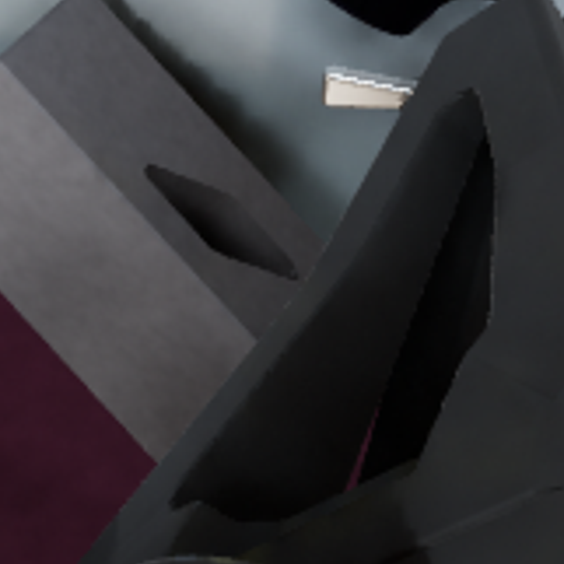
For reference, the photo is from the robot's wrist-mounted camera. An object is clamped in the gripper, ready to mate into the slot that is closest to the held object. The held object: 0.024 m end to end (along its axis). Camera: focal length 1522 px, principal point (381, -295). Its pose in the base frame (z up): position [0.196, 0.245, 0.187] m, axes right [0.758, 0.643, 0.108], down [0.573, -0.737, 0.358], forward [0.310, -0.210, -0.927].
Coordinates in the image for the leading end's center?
(381, 147)
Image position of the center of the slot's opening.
(223, 222)
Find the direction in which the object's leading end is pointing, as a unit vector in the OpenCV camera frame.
[-0.68, 0.59, 0.42]
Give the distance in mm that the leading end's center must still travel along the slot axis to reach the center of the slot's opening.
27.6 mm
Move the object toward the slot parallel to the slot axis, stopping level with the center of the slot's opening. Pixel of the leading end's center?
(239, 250)
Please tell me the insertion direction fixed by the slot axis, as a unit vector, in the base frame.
[0.00, -0.96, -0.29]
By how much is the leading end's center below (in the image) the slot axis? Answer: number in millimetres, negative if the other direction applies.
+3.9
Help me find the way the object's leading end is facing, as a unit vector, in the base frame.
[-0.05, -0.97, -0.26]
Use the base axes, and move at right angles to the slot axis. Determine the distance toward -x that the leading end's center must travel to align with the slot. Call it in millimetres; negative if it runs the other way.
+3.1
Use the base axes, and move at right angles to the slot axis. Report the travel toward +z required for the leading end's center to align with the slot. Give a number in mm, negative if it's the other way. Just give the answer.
-2.3
